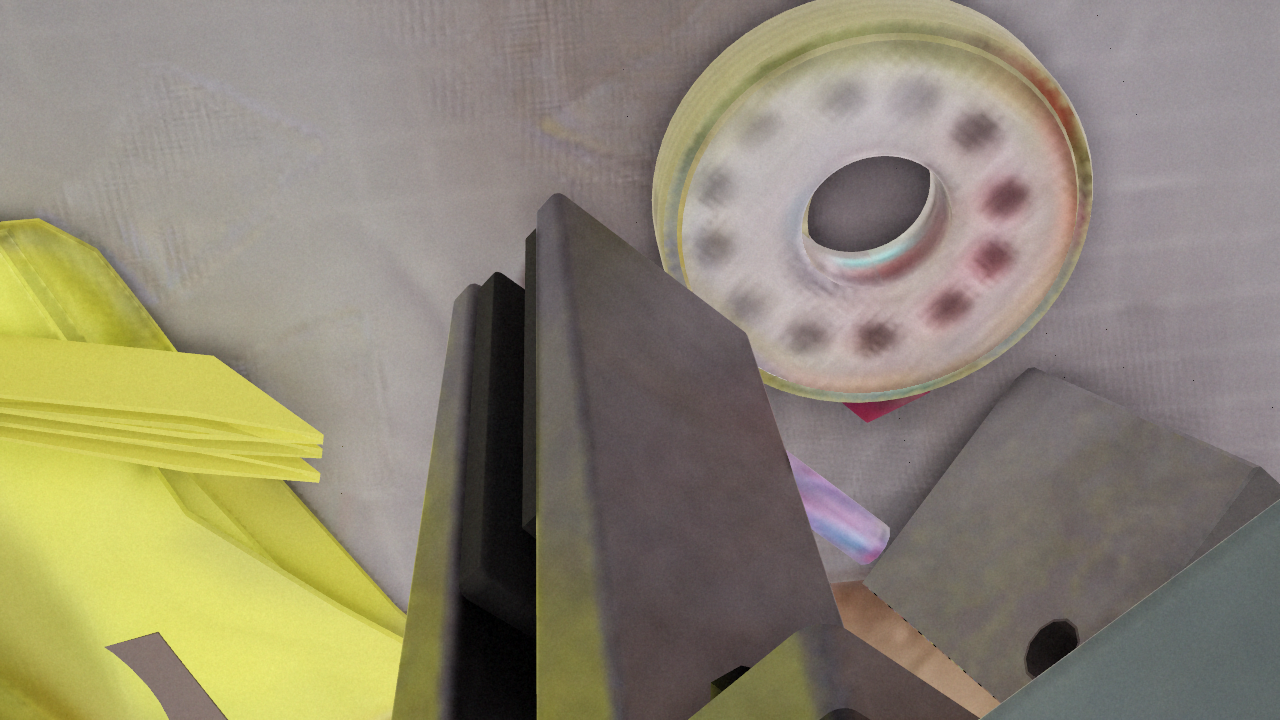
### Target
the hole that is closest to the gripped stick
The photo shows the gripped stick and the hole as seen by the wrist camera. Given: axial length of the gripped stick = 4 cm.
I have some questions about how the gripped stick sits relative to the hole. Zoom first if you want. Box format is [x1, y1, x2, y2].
[750, 340, 1130, 720]
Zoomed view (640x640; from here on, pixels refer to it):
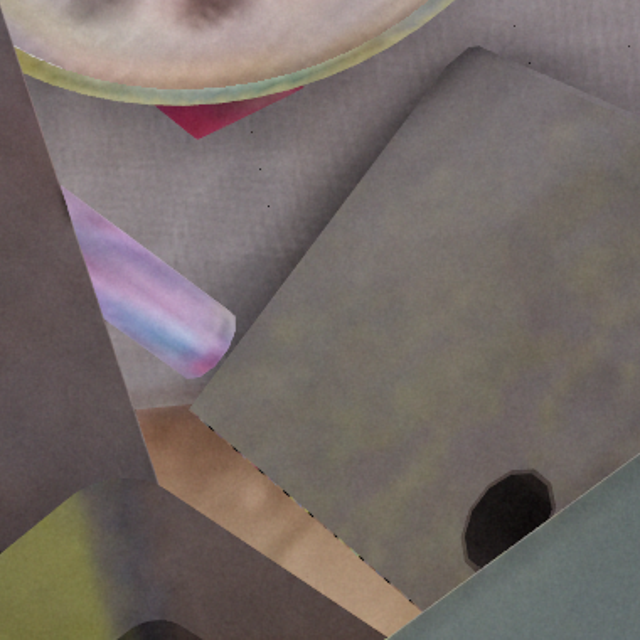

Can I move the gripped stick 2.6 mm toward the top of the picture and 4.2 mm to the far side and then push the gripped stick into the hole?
Not yet. That move goes the wrong way. Shift the gripped stick 2.6 mm toward the top of the picture and 4.2 mm to the near side. Then push it straight in.
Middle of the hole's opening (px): (507, 522)
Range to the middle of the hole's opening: 19.5 cm
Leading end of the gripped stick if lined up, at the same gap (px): (256, 335)
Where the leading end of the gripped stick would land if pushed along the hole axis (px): (457, 527)
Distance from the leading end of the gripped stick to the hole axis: 4.9 mm
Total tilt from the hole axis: 1°
